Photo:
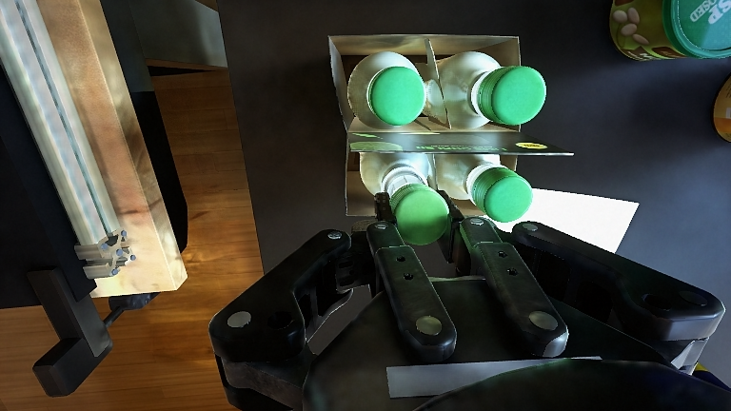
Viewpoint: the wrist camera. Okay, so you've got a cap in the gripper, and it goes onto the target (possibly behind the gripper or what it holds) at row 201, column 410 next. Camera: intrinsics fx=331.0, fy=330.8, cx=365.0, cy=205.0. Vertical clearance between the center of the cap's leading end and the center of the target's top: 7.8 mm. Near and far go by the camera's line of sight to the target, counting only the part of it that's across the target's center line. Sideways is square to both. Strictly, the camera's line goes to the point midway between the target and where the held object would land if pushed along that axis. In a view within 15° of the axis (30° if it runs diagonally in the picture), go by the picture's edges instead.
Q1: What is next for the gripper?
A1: Tilt the cap's rear end 5° left and 8° away from the camera, pivoting on its leading end. Shift the cap 1.5 mm towards the camera. Then push it straight on.
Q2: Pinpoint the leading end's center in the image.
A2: (414, 209)
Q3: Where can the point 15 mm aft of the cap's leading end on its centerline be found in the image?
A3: (420, 216)
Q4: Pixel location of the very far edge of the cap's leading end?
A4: (425, 232)
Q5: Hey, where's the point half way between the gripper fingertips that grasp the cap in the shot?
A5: (408, 208)
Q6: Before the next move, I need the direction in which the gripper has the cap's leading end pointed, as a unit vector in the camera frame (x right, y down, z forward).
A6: [-0.04, -0.20, 0.98]
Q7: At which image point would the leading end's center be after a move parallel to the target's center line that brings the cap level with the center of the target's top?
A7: (411, 204)
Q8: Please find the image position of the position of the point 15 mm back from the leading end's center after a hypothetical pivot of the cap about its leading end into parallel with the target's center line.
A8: (419, 222)
